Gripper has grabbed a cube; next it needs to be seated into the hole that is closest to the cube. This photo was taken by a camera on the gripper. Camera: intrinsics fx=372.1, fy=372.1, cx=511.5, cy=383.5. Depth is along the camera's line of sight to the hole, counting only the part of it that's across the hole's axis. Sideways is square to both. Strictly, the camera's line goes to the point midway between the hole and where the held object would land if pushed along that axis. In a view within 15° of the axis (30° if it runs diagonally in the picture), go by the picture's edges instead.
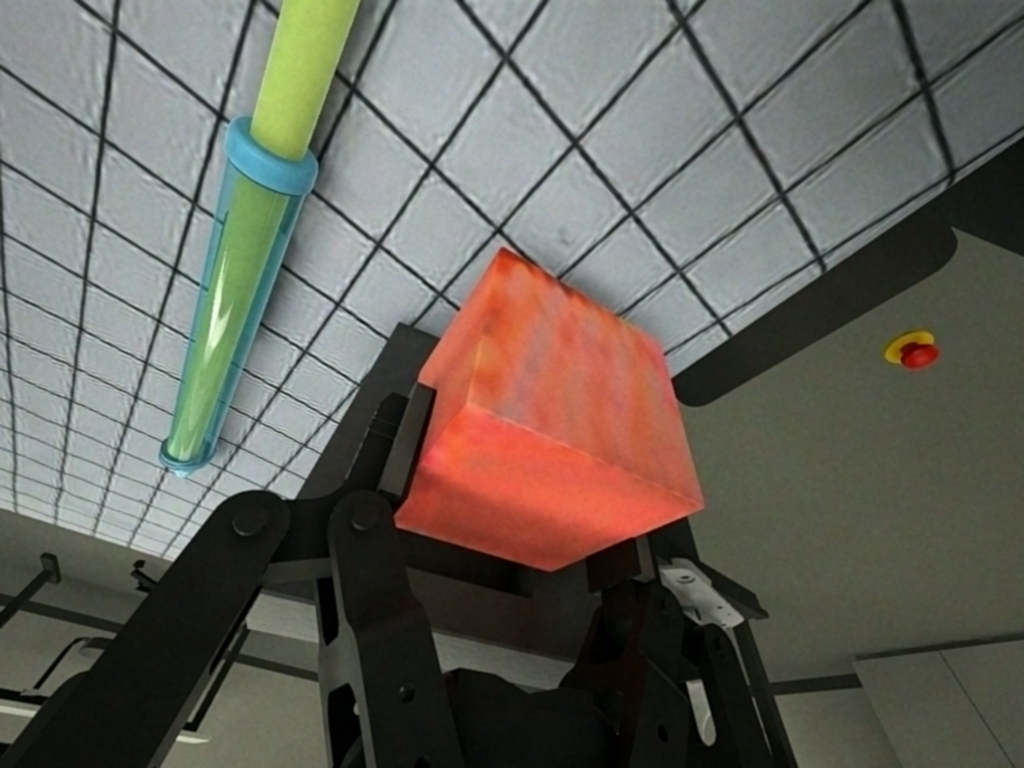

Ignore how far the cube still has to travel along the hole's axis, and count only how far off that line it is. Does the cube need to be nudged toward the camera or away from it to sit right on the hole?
Toward it
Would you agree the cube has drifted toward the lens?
No
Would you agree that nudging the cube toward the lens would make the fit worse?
No
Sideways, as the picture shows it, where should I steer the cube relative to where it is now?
Further left
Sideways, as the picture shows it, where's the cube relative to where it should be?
Too far right
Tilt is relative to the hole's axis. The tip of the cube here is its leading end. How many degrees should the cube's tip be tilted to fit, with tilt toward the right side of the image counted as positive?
7.8°
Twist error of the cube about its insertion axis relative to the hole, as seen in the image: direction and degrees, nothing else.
counterclockwise 2.2°
